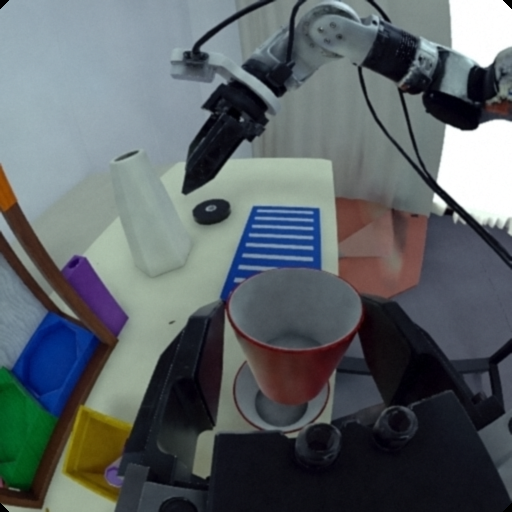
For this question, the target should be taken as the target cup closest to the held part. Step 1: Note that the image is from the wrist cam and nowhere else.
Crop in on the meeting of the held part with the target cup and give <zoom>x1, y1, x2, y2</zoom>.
<zoom>170, 220, 420, 470</zoom>
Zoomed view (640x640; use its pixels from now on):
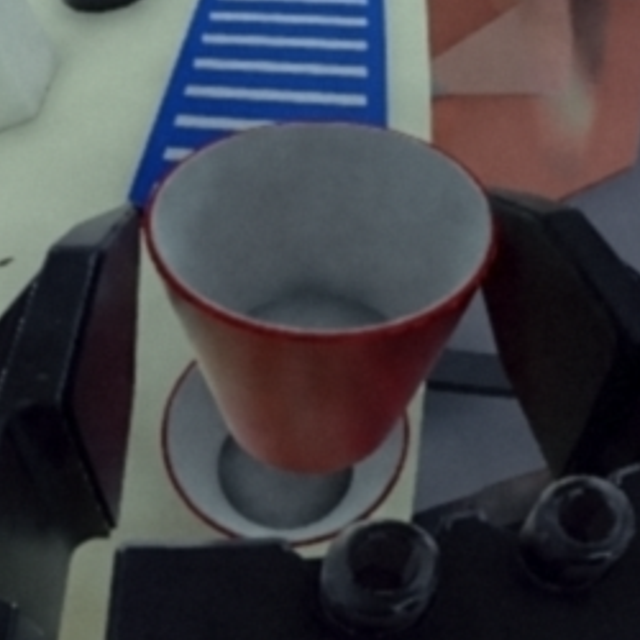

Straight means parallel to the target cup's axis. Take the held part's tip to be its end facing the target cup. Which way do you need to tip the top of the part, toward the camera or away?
toward

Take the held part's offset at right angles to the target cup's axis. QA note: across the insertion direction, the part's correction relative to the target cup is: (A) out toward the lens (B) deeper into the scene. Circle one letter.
A

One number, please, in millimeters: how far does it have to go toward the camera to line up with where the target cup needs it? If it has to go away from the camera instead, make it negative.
+2.8 mm
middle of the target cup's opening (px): (285, 428)
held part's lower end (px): (311, 400)
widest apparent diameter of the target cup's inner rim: 233 px
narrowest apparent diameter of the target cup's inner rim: 211 px
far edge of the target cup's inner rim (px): (290, 327)
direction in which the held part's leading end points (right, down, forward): [0.06, 0.90, 0.44]
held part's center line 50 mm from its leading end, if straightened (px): (322, 279)
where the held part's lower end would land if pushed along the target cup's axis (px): (309, 417)
